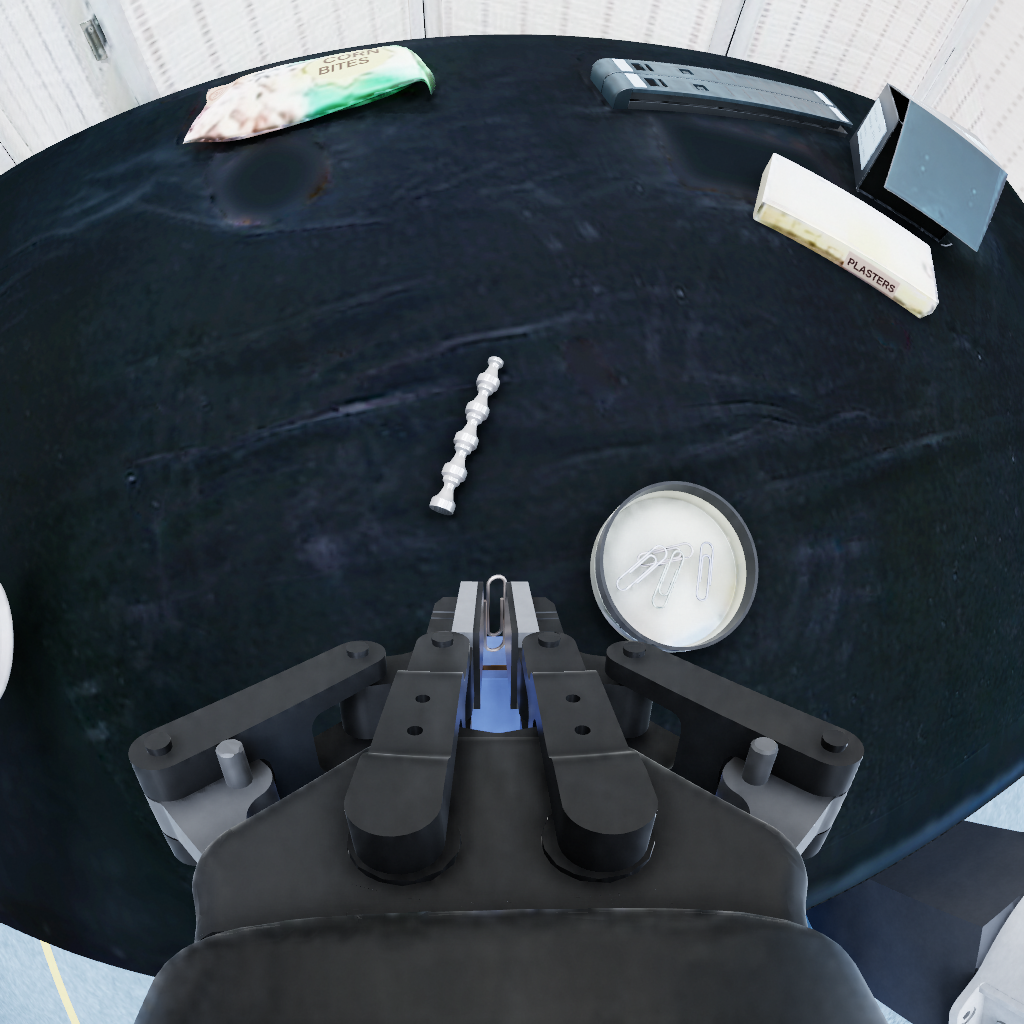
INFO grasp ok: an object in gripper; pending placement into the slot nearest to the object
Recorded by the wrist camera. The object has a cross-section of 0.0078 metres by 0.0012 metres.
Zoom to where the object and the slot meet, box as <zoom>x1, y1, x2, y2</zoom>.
<zoom>430, 550, 610, 730</zoom>
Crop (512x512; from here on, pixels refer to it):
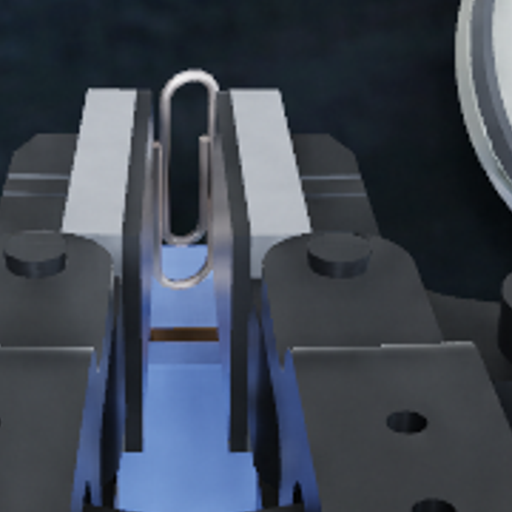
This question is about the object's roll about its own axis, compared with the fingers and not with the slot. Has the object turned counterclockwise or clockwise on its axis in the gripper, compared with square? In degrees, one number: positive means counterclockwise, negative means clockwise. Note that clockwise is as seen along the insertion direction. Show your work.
Across its leading end, its midline runs from (159, 294) to (208, 282)
Square in the fingers, that would run from (158, 288) to (210, 288)
So it's rolled about 21° counterclockwise
Answer: 21
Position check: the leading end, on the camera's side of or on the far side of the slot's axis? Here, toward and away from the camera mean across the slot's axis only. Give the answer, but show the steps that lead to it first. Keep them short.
Leading end at (184, 288), slot at (187, 334)
Gap along the axis ≈ 8.0 mm
Pushed straight in, it lands at (184, 348)
Its miss has a component of 14.0 px towards the camera
Scale that way ≈ 4.26 px/mm
Offset = 14.0 / 4.26 = 3.3 mm
Answer: camera's side
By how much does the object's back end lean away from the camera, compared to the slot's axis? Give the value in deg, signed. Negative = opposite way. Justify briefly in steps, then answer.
Leading end at (184, 288)
20 mm back along its center line: (184, 139)
If it were straight, that would be at (184, 125)
The difference has a component of 11.7 px towards the camera
At about 3.5 px/mm, that's 11.7 / 3.5 = 3.3 mm
Its back end leans asin(3.3 / 20) = 9° that way, so its leading end points away from the camera
Answer: -9
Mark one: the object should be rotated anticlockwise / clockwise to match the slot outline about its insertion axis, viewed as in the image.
clockwise
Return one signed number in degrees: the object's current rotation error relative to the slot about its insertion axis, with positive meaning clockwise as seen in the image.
-20
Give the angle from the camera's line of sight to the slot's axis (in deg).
60
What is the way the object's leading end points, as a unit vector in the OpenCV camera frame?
[-0.02, 0.92, 0.38]
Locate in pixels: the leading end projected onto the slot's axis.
(187, 275)
